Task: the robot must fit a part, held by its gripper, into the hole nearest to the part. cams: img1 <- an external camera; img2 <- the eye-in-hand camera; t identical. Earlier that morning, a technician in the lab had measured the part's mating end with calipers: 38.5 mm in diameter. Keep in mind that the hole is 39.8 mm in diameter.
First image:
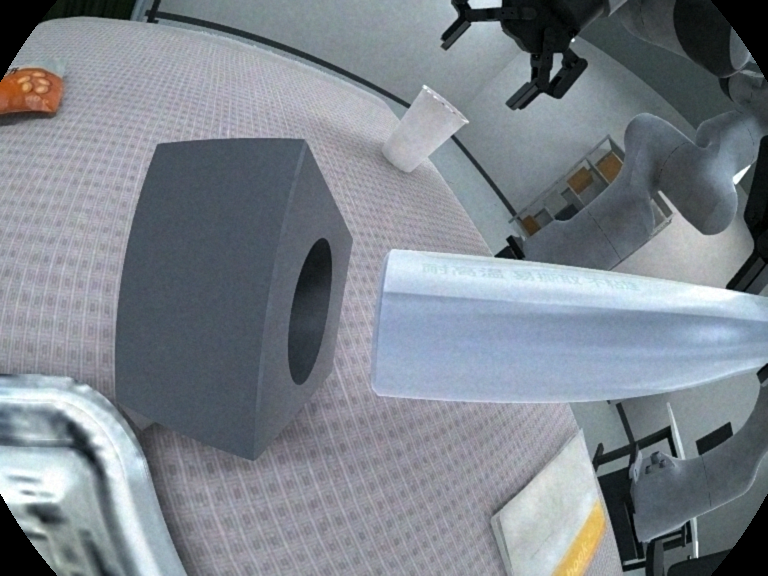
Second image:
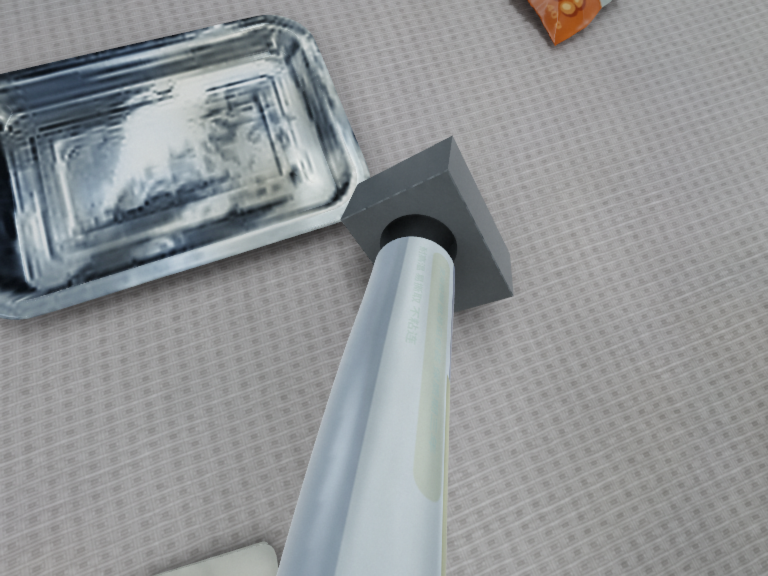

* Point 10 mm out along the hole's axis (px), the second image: [415, 259]
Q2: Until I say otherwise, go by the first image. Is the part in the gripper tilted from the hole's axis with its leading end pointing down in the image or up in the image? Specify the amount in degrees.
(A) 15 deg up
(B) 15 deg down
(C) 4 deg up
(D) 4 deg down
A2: D
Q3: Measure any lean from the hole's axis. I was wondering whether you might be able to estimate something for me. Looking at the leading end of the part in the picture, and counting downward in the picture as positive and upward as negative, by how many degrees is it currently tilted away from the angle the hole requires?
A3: +4°
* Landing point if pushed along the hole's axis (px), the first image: [314, 310]
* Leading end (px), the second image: [414, 269]
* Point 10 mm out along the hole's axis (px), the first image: [350, 317]
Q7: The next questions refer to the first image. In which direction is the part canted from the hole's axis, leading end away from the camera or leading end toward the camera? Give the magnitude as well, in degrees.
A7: Away, 4 deg
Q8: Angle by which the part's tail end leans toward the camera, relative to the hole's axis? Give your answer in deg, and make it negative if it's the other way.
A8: 4
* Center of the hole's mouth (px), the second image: [418, 247]
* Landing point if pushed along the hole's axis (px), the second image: [418, 247]
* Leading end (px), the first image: [380, 321]
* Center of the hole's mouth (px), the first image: [313, 311]
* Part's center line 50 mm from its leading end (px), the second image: [402, 343]
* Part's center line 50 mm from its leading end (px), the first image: [556, 332]
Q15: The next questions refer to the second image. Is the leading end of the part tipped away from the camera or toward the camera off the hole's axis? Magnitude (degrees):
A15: Away, 6 deg
